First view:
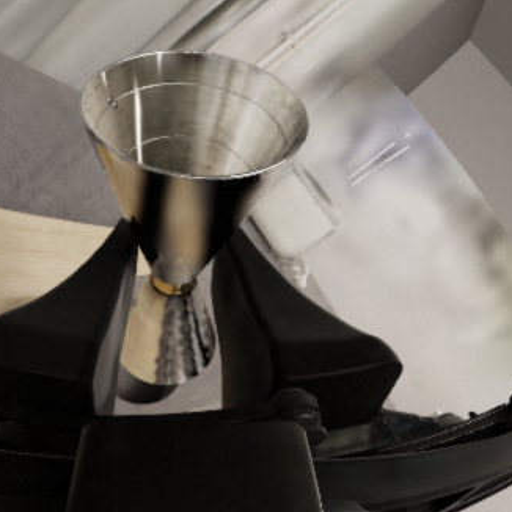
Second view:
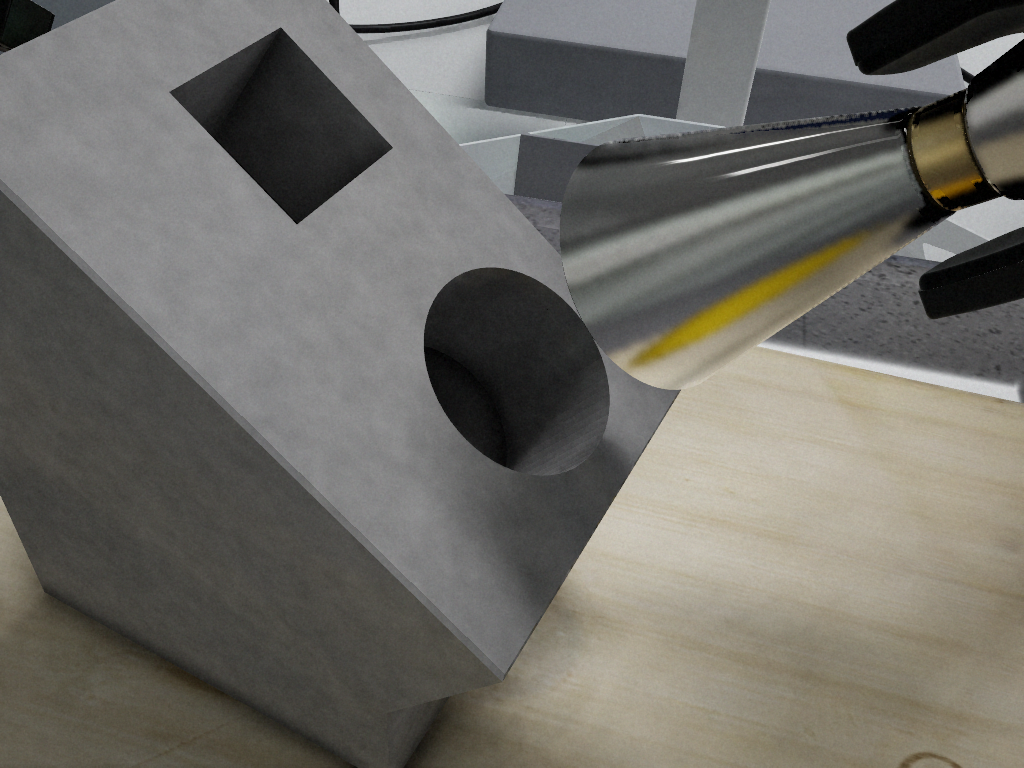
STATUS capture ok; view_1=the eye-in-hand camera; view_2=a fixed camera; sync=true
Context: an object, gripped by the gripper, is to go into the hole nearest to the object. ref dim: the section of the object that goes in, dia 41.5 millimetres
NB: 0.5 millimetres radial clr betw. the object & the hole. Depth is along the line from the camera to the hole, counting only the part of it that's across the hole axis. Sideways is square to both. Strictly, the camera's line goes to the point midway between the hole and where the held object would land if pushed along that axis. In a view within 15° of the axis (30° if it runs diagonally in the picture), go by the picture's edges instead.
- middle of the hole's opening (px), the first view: (140, 363)
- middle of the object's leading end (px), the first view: (164, 338)
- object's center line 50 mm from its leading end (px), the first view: (173, 274)
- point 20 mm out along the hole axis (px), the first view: (149, 351)
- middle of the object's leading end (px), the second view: (656, 263)
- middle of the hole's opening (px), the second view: (521, 368)
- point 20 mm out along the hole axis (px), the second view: (586, 324)
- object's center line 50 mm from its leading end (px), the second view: (951, 154)
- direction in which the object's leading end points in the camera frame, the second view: [-0.62, 0.17, 0.77]
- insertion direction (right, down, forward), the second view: [-0.56, 0.37, 0.74]
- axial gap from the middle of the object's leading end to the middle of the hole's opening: 39.1 mm
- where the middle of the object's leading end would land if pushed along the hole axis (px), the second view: (519, 357)
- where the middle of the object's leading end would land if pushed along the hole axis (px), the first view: (144, 365)
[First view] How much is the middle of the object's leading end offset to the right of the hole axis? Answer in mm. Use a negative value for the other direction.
+2.2
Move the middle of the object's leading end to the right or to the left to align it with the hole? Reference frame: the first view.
left
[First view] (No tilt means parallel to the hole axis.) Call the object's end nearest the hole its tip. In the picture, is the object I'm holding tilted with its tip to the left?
No
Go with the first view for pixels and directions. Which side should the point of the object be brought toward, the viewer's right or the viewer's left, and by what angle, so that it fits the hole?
The viewer's left, 11.0°
